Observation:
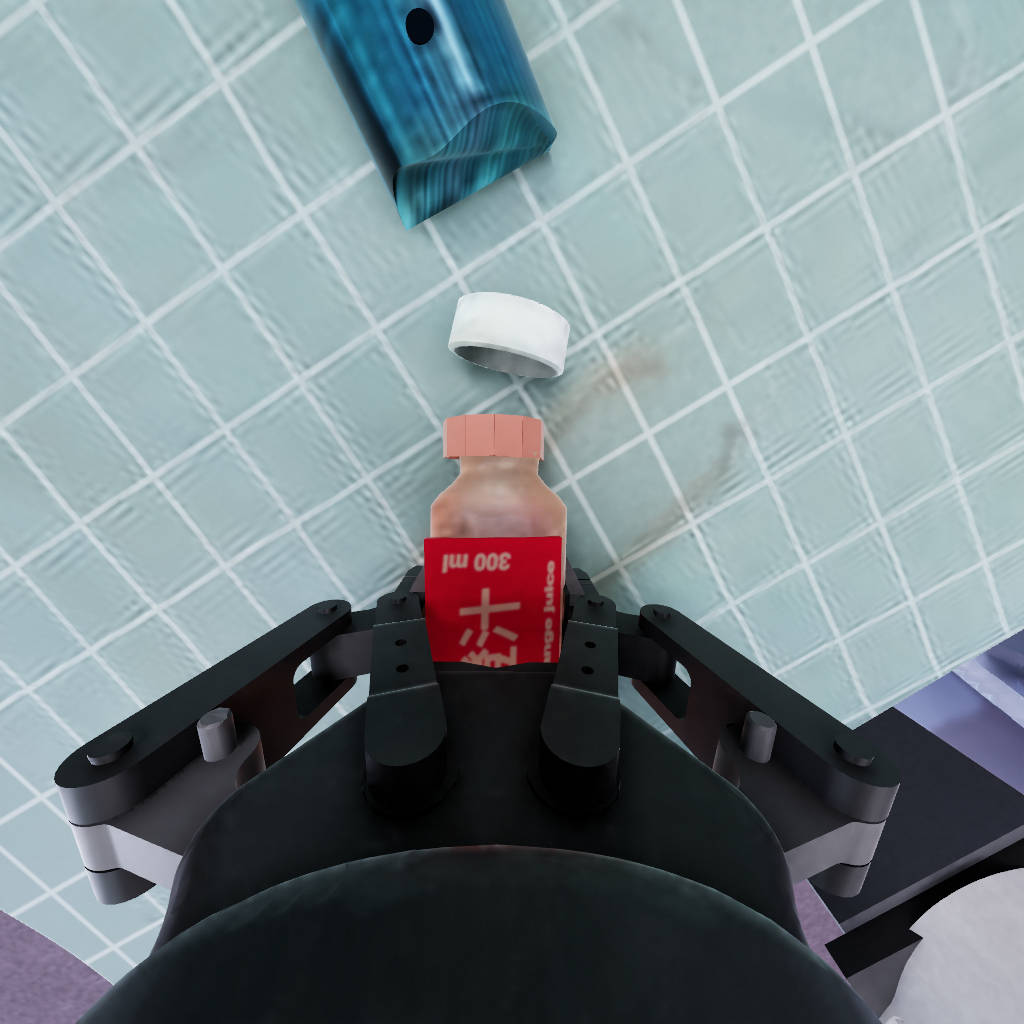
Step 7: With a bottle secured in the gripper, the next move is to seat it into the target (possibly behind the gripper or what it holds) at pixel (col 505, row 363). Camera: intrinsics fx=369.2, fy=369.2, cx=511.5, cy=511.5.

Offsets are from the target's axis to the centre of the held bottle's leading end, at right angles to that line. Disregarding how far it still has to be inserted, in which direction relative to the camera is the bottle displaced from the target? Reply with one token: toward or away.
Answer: toward

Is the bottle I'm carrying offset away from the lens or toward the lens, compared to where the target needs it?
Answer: It's offset toward the lens.

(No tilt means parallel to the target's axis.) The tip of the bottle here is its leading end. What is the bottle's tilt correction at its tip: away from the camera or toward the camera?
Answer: The tip needs 6° toward the camera.

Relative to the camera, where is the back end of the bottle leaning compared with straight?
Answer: Toward the camera

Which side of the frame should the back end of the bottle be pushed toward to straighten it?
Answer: Left
